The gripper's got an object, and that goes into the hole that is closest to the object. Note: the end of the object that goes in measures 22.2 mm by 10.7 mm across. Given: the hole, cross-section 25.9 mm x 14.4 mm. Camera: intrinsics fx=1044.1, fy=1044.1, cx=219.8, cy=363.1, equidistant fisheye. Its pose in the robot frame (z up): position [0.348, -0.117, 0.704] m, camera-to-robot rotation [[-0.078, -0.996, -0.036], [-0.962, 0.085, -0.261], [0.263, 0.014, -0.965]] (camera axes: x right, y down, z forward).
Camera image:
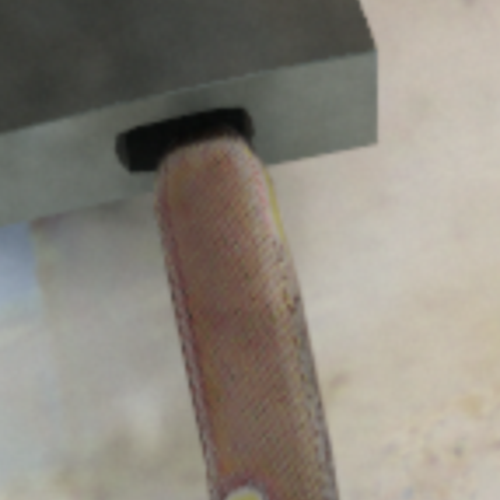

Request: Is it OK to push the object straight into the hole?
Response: Not yet. Swing the object's tail end 14° toward the camera, pivoting on its leading end. Roll it 12° clockwise, as seen from its tail end. Shift the object 0.34 cm left and 0.23 cm away from the camera. Then slide it straight in.
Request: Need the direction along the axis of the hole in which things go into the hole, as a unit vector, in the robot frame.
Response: [0.88, -0.03, -0.48]
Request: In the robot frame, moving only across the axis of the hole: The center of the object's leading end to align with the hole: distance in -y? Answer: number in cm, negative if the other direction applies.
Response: -0.25
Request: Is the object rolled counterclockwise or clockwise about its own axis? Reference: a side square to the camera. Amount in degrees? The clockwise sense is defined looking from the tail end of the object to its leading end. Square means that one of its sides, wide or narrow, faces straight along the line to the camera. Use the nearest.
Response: Counterclockwise, 13°
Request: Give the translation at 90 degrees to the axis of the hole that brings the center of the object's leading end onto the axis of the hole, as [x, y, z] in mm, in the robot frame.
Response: [-1.5, 2.5, -2.9]
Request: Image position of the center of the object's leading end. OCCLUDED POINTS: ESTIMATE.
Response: (203, 137)
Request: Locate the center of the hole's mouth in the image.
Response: (185, 140)
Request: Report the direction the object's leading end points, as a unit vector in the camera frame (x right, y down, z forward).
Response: [-0.17, -0.96, 0.21]
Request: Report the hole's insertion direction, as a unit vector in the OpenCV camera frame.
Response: [-0.17, -0.88, 0.43]
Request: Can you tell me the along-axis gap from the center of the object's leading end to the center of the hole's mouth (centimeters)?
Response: 0.19 cm
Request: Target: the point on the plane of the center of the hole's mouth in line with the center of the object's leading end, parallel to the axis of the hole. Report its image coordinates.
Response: (201, 129)
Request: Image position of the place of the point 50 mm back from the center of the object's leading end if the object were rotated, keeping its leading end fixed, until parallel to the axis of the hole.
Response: (254, 382)
